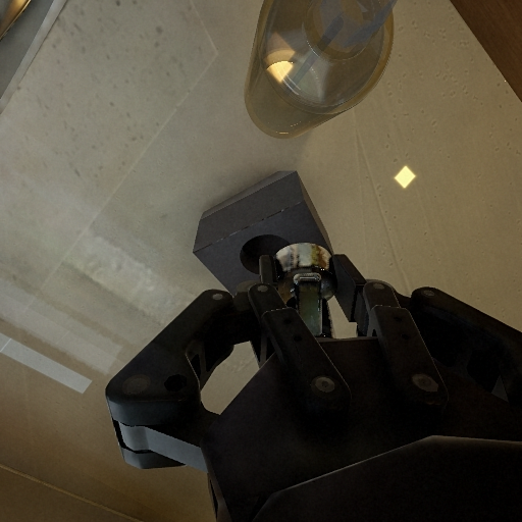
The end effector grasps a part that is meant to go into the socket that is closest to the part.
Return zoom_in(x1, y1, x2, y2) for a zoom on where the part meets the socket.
zoom_in(200, 160, 410, 370)
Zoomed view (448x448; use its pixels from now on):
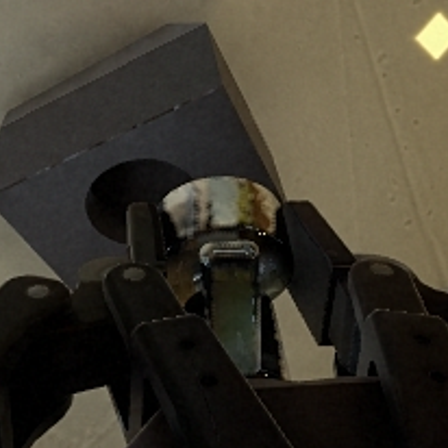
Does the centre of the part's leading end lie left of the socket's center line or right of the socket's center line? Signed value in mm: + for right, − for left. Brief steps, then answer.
Leading end at (216, 222), socket at (143, 205)
Gap along the axis ≈ 25.2 mm
Pushed straight in, it lands at (205, 166)
Its miss has a component of 66.8 px right
Scale that way ≈ 3.21 px/mm
Offset = 66.8 / 3.21 = 20.8 mm
Final answer: 20.8
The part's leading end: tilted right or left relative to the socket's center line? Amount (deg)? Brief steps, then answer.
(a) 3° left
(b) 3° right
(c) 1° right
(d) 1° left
Leading end at (216, 222)
30 mm back along its center line: (226, 312)
If it were straight, that would be at (232, 306)
The difference has a component of 6.0 px left
At about 4.18 px/mm, that's 6.0 / 4.18 = 1.4 mm
Its tail end leans asin(1.4 / 30) = 3° that way, so its leading end points right
Final answer: b
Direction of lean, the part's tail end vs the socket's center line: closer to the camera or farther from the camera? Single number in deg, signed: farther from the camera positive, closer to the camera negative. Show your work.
Leading end at (216, 222)
30 mm back along its center line: (226, 312)
If it were straight, that would be at (232, 306)
The difference has a component of 5.3 px farther from the camera
At about 2.65 px/mm, that's 5.3 / 2.65 = 2.0 mm
Its tail end leans asin(2.0 / 30) = 4° that way, so its leading end points closer to the camera
Final answer: 4
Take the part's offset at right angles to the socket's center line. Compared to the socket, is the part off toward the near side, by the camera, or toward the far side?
Toward the near side, 12.3 mm.
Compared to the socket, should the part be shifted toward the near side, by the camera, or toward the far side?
Toward the far side, 12.3 mm.
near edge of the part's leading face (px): (213, 174)
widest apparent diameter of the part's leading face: 132 px
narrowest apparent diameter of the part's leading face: 89 px
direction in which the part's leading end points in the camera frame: [0.01, -0.72, 0.69]
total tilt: 5°
